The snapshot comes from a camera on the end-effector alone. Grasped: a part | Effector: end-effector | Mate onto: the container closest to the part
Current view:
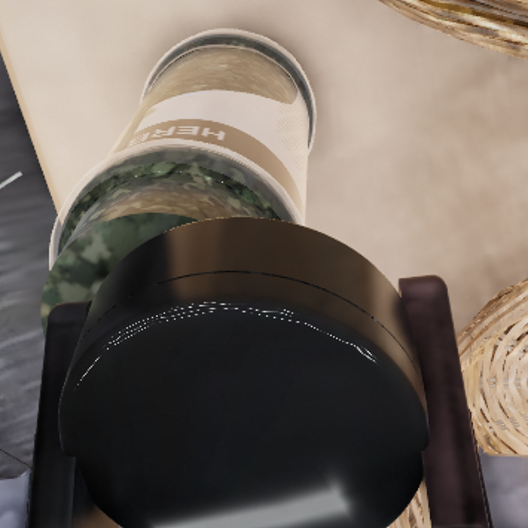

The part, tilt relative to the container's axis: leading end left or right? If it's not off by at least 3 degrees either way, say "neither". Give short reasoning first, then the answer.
Leading end at (247, 357)
10 mm back along its center line: (243, 402)
If it were straight, that would be at (242, 395)
The difference has a component of 2.5 px right
At about 7.1 px/mm, that's 2.5 / 7.1 = 0.4 mm
Its back end leans asin(0.4 / 10) = 2° that way, so its leading end points left
So: neither
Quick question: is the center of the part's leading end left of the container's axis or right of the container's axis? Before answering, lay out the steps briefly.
Leading end at (247, 357), container at (162, 327)
Gap along the axis ≈ 11.3 mm
Pushed straight on, it lands at (253, 319)
Its miss has a component of 86.9 px right
Scale that way ≈ 6.11 px/mm
Offset = 86.9 / 6.11 = 14.2 mm
So: Right
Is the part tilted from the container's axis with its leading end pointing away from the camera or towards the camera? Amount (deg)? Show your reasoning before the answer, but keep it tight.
Leading end at (247, 357)
10 mm back along its center line: (243, 402)
If it were straight, that would be at (242, 395)
The difference has a component of 7.1 px away from the camera
At about 5.85 px/mm, that's 7.1 / 5.85 = 1.2 mm
Its back end leans asin(1.2 / 10) = 7° that way, so its leading end points towards the camera
So: Towards, 7 degrees
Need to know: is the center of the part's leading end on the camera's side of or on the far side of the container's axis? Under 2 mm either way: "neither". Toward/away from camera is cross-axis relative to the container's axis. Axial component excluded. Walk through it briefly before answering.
Leading end at (247, 357), container at (162, 327)
Gap along the axis ≈ 11.3 mm
Pushed straight on, it lands at (253, 319)
Its miss has a component of 27.3 px towards the camera
Scale that way ≈ 5.24 px/mm
Offset = 27.3 / 5.24 = 5.2 mm
So: Camera's side
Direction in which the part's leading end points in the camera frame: [0.12, -0.54, 0.83]
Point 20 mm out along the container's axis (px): (140, 397)
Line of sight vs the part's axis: 40 degrees
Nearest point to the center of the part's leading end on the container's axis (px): (150, 364)
